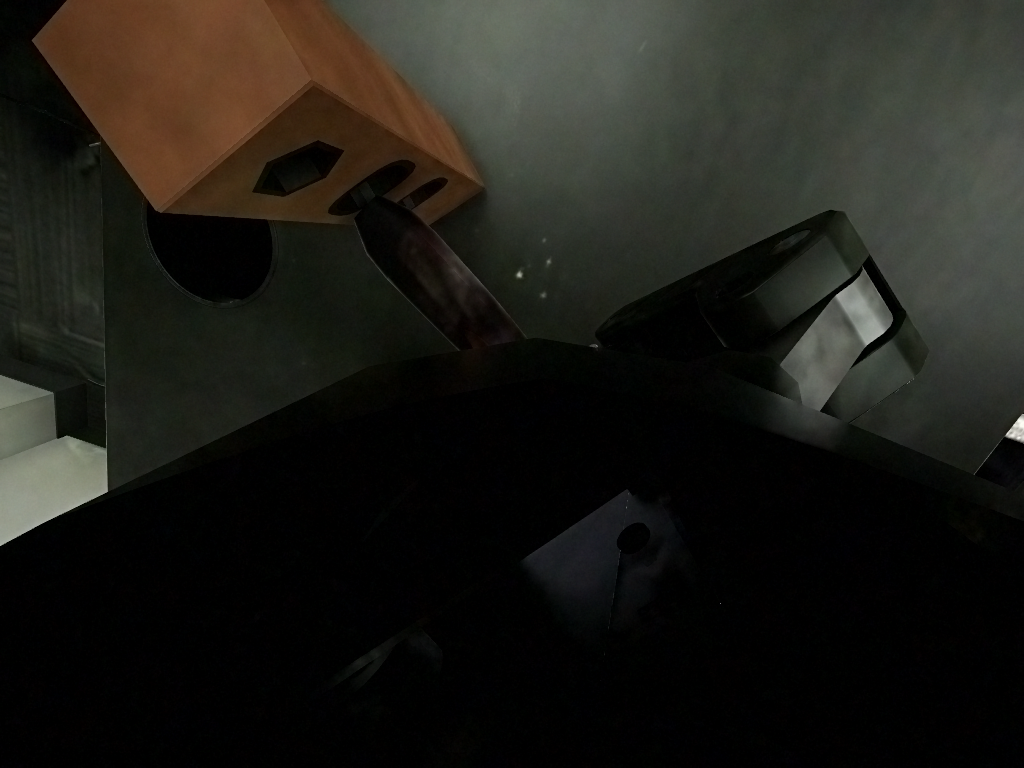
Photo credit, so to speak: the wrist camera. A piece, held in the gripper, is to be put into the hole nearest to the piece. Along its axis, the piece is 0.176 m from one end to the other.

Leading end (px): (366, 206)
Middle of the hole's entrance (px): (372, 189)
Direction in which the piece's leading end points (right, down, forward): [-0.62, -0.69, -0.37]
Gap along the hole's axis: 2.0 mm
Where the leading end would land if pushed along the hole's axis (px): (362, 200)
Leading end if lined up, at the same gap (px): (376, 195)
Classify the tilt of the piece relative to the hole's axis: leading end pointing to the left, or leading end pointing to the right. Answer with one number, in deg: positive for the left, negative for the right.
11
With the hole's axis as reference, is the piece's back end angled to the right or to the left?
Right
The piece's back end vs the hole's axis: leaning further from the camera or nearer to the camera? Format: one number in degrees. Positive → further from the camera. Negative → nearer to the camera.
8
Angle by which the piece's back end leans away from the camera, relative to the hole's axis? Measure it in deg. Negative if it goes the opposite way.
8
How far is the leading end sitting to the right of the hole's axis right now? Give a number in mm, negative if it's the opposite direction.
-4.3
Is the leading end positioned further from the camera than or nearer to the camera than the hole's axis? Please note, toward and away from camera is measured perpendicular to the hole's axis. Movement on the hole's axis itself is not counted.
Further
